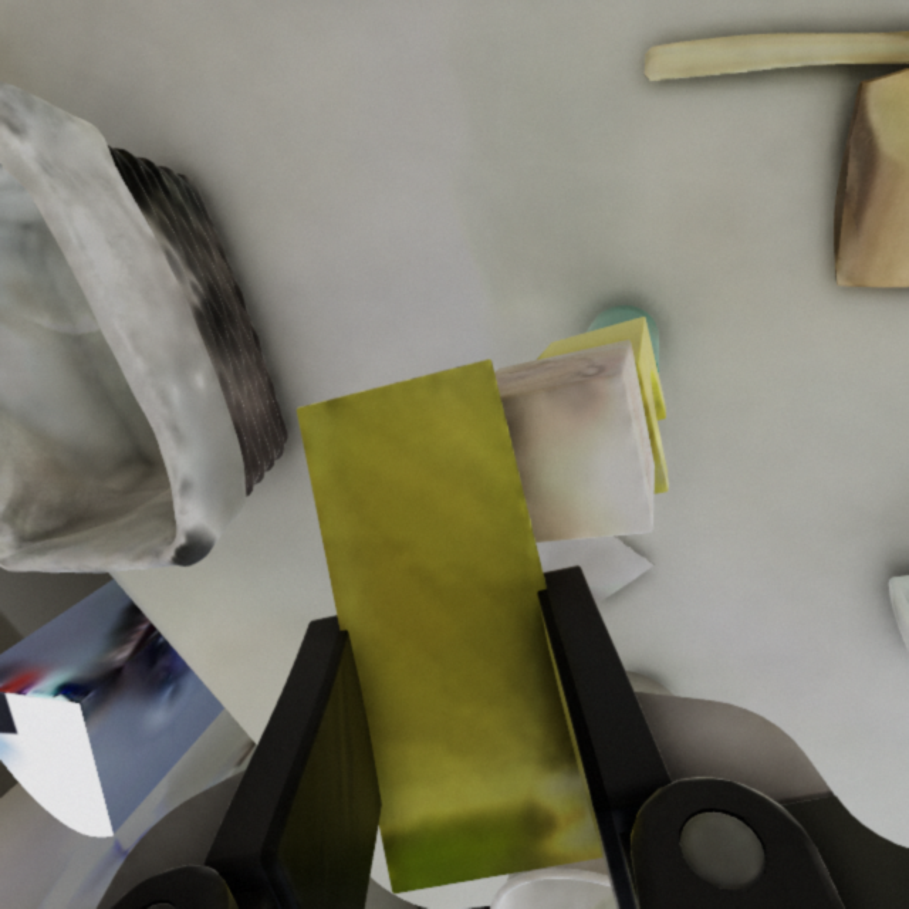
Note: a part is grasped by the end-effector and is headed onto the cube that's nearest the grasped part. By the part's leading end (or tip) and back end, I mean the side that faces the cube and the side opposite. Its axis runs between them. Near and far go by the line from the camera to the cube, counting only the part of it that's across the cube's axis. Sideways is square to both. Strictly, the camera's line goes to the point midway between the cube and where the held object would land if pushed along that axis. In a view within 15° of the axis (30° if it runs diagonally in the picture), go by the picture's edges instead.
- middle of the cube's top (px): [552, 469]
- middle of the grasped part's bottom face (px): [445, 561]
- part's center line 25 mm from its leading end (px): [441, 668]
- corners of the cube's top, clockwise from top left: [452, 406], [622, 370], [656, 534], [496, 549]
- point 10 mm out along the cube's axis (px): [542, 494]
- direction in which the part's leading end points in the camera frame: [0.00, -0.33, 0.94]
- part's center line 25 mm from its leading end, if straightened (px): [376, 671]
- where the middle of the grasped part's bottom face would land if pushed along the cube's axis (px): [474, 514]
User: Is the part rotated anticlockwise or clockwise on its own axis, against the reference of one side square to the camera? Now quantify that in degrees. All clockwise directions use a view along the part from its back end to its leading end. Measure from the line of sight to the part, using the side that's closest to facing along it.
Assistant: anticlockwise, 16°
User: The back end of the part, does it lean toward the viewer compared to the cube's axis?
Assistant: yes
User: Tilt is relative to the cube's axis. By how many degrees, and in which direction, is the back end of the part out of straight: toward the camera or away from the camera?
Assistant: 11°, toward the camera
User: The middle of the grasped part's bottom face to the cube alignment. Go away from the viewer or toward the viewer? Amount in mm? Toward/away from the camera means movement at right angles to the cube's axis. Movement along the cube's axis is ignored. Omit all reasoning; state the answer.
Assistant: toward, 15.8 mm
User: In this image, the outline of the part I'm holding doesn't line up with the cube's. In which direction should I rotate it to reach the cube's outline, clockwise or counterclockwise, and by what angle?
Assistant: Counterclockwise, 2°.
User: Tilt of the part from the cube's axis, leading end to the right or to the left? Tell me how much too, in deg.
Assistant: left, 16°
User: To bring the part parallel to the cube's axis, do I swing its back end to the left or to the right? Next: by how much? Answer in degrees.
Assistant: left, 16°
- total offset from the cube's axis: 18.0 mm
